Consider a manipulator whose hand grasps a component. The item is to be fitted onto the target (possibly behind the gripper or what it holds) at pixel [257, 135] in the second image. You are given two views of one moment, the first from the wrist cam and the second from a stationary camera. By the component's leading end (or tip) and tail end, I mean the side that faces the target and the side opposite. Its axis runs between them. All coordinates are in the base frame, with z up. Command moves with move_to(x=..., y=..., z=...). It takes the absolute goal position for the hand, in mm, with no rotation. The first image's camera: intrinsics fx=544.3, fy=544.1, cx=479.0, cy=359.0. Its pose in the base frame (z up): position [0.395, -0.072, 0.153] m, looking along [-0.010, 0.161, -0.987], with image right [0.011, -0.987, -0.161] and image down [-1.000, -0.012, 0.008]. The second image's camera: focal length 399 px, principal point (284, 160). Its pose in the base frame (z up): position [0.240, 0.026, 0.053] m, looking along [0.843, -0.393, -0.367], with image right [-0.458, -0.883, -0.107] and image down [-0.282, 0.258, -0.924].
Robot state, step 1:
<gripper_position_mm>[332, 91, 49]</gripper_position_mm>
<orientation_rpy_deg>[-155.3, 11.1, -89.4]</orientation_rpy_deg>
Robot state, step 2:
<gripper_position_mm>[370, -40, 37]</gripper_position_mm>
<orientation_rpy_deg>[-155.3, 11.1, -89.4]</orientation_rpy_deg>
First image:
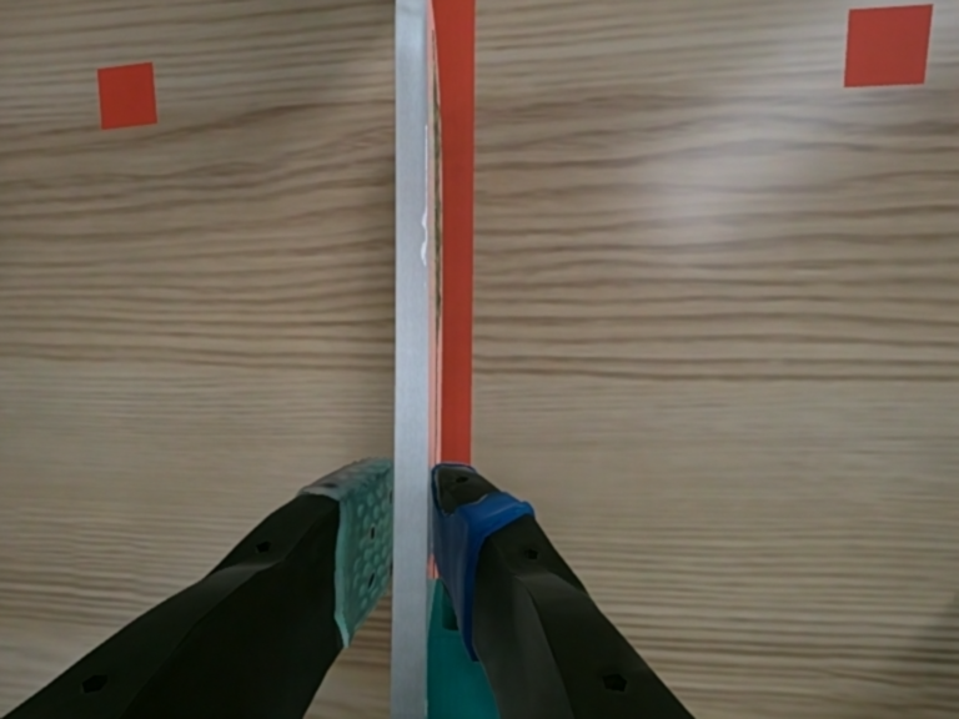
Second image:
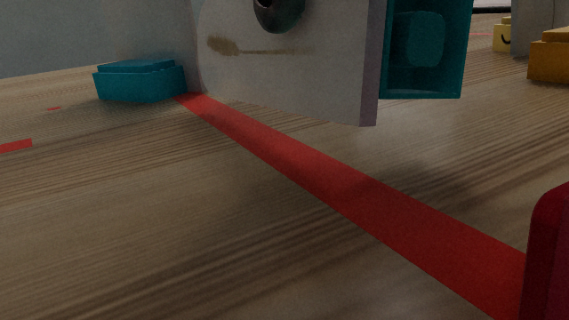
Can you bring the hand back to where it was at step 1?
move_to(x=332, y=91, z=49)
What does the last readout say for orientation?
[-155.3, 11.1, -89.4]
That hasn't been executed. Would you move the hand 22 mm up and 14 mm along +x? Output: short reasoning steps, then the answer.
Now at [370, -40, 37]
Move by [14, 0, 22]
x: 370 + 14 = 384
y: -40 + 0 = -40
z: 37 + 22 = 59
Answer: move_to(x=384, y=-40, z=59)
